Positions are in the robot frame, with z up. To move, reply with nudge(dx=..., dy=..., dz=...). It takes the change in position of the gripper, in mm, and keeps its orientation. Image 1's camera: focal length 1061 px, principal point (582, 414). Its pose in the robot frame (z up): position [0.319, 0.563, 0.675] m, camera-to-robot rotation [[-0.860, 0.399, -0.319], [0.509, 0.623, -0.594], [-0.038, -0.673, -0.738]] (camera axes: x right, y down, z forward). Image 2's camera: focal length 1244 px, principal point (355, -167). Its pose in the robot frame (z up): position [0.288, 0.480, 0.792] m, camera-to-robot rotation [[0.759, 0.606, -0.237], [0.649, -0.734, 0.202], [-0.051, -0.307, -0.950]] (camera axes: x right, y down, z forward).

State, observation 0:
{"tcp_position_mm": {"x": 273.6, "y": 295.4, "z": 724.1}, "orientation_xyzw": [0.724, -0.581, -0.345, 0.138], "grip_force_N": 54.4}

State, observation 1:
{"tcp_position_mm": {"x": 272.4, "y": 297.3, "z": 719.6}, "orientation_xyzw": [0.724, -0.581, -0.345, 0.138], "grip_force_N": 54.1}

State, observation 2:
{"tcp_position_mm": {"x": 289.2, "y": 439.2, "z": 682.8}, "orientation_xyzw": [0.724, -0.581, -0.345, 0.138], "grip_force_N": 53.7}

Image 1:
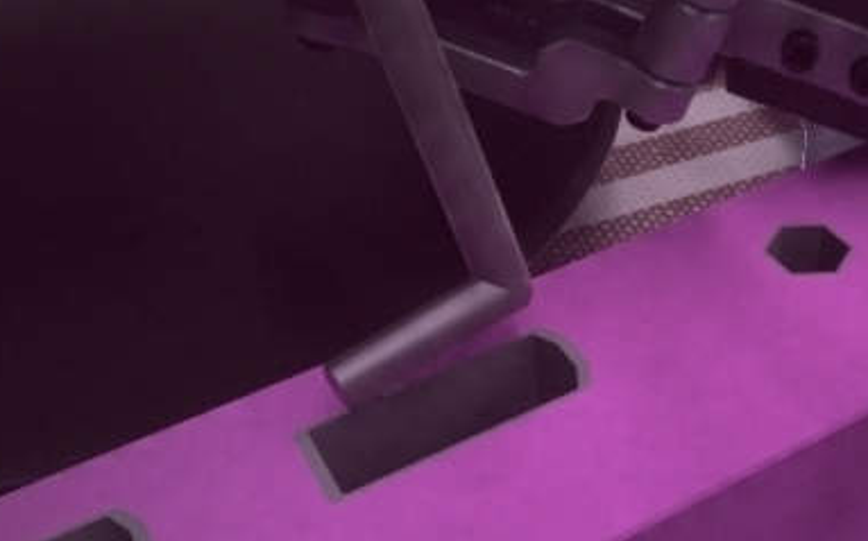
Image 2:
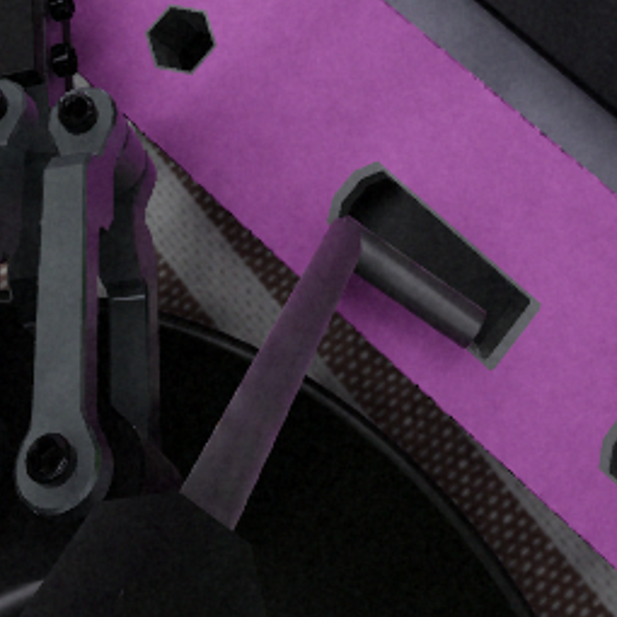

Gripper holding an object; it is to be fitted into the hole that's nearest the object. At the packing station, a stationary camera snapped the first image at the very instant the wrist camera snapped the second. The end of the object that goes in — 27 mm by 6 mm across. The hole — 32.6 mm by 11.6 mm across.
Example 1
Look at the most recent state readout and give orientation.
[0.724, -0.581, -0.345, 0.138]

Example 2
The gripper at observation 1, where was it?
{"x": 272.4, "y": 297.3, "z": 719.6}

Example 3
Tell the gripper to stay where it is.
nudge(dx=0.0, dy=0.0, dz=0.0)
